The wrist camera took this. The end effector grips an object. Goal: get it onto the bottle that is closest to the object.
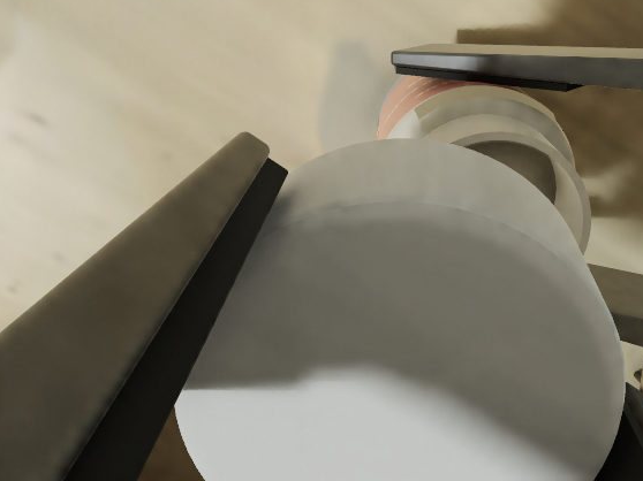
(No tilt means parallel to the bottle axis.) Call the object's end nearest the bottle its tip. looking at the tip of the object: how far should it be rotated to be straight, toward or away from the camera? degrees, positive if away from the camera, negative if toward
+2°
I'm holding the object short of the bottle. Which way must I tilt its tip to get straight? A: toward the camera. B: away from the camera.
B
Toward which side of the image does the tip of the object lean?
Right
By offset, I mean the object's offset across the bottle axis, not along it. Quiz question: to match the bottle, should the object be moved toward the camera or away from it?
Away from it
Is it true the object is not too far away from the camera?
Yes
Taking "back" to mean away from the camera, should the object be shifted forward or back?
back
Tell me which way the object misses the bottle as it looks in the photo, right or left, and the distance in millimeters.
Left, 19 millimeters
